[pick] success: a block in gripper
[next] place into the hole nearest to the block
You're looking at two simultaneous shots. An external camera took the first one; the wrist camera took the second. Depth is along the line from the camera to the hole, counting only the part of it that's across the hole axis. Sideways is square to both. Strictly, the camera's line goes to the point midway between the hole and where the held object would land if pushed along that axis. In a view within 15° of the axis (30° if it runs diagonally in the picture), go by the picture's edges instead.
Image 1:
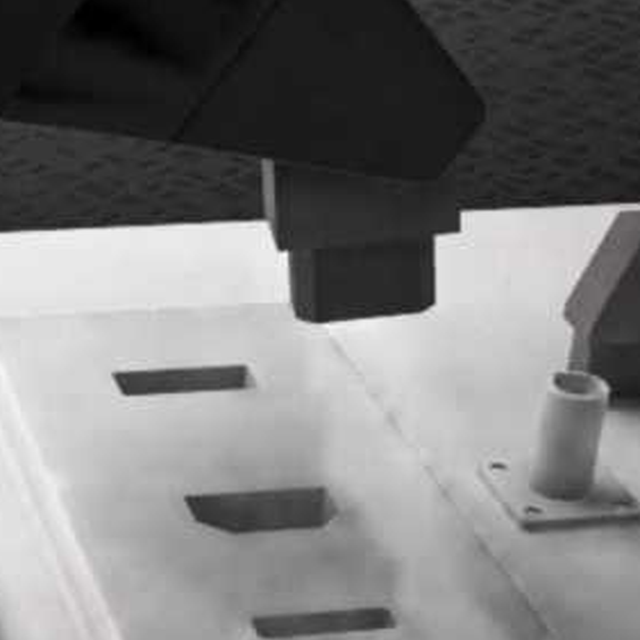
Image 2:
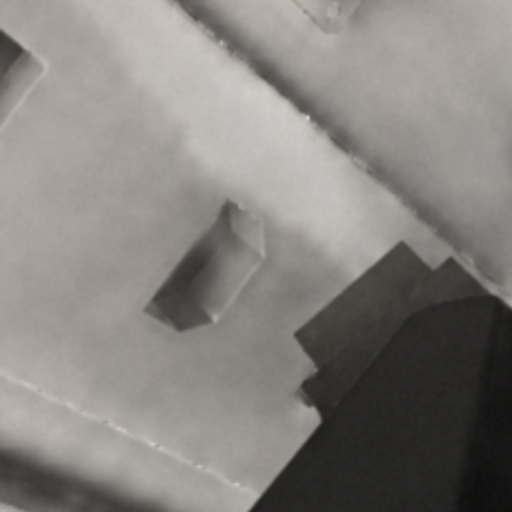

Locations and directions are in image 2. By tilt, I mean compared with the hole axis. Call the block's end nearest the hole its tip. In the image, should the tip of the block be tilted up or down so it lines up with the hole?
down

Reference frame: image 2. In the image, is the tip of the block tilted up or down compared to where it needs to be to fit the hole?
up

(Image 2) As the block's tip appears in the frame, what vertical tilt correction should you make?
Tip tilted down

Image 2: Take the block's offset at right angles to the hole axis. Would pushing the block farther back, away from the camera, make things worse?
Yes

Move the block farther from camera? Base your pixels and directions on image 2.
No

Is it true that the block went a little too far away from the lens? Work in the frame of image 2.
Yes

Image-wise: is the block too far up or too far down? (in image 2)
Too far up
